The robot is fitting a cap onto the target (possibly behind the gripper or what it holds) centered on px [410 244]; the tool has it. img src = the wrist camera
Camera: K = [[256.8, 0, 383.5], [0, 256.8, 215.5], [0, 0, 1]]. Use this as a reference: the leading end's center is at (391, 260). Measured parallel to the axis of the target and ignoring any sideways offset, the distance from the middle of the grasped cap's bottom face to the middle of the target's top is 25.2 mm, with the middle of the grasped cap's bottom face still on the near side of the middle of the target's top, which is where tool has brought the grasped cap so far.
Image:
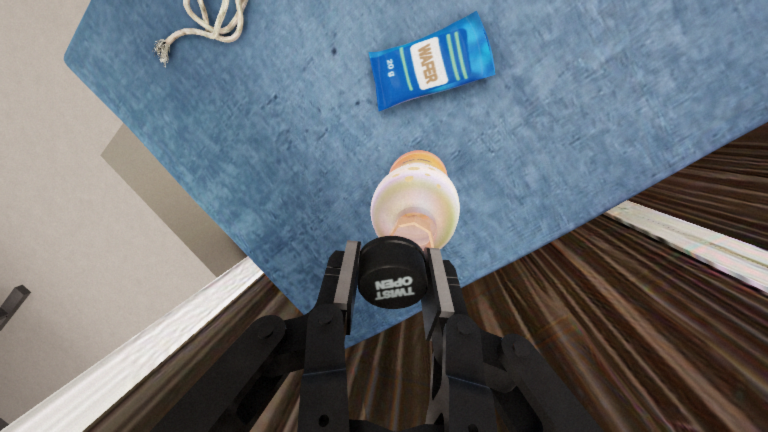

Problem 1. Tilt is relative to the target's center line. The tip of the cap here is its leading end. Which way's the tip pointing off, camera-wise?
Toward the camera.
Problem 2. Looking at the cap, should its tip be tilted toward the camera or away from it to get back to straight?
away
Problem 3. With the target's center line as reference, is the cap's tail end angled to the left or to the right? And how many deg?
10° right
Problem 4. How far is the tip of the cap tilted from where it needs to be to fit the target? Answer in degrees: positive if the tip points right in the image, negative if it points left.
-10°
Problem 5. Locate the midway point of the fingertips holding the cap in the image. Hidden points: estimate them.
(391, 265)
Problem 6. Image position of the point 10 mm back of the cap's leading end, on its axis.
(391, 276)
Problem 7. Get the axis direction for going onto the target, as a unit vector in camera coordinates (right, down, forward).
[0.16, -0.31, 0.94]
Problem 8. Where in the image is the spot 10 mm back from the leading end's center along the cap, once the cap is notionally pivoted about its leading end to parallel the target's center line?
(388, 271)
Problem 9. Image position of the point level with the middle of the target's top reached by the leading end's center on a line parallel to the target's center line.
(397, 240)
